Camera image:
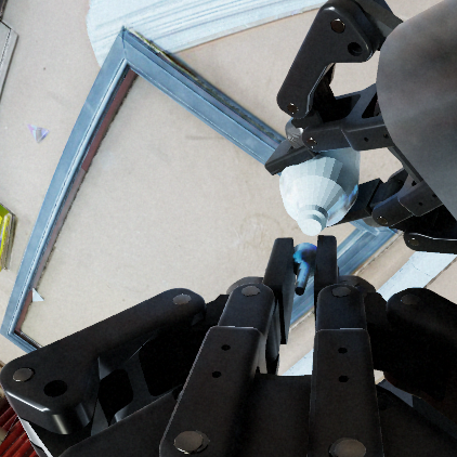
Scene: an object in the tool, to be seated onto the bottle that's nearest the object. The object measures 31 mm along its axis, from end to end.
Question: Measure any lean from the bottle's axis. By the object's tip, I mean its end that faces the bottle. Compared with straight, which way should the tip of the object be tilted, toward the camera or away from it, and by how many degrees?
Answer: Toward the camera, 22°
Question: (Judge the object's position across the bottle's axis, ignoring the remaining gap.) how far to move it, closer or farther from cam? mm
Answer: farther, 5.5 mm
